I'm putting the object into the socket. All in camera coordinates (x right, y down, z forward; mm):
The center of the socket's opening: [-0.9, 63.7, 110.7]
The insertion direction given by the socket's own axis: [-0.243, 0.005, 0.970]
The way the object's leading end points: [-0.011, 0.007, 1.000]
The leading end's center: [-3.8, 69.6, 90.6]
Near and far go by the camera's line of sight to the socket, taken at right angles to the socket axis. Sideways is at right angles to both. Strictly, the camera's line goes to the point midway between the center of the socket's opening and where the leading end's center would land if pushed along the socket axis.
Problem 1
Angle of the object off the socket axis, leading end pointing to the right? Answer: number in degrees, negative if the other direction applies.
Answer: +13

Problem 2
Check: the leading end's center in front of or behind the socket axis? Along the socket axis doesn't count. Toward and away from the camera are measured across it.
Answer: behind

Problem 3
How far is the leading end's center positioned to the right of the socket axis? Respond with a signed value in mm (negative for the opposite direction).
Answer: -9

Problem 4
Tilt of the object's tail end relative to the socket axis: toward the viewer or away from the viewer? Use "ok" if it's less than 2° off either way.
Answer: toward
